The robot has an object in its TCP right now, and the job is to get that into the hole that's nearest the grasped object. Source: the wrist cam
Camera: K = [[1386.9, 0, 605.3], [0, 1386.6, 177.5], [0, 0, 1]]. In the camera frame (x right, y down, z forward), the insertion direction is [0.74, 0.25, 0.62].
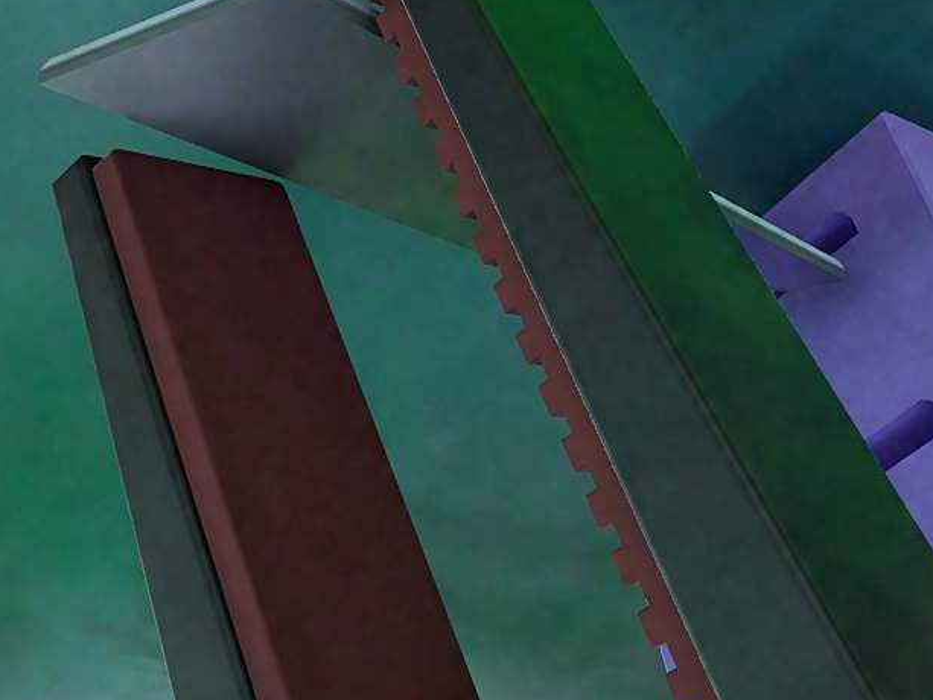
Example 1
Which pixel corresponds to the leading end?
[738, 288]

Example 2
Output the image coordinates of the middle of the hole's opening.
[767, 288]

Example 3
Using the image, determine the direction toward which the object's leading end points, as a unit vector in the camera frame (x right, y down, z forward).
[0.58, 0.29, 0.76]

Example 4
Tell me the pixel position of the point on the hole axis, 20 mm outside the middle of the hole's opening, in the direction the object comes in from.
[663, 257]

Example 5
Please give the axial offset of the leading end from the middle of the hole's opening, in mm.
9.5 mm

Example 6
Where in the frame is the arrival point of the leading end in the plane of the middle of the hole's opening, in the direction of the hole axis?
[785, 302]

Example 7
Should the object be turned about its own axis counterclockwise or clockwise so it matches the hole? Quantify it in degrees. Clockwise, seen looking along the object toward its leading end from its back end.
Counterclockwise, 23°

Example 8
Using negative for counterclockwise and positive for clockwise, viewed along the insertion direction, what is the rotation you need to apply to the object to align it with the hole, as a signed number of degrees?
-23°

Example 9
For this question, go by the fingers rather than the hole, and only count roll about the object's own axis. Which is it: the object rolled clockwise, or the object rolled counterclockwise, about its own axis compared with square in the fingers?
Clockwise

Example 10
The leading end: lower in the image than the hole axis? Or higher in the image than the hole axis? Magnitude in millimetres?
Lower, 1.1 mm

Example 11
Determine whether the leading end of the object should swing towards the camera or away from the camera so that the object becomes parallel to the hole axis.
Towards

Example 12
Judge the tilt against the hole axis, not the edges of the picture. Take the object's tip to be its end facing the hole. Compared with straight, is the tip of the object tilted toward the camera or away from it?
The tip is tilted 12° away from the camera.

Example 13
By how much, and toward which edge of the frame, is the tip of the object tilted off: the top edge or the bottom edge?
5° toward the bottom edge

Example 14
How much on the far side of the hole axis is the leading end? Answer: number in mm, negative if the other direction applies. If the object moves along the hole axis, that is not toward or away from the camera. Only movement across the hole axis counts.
-4.1
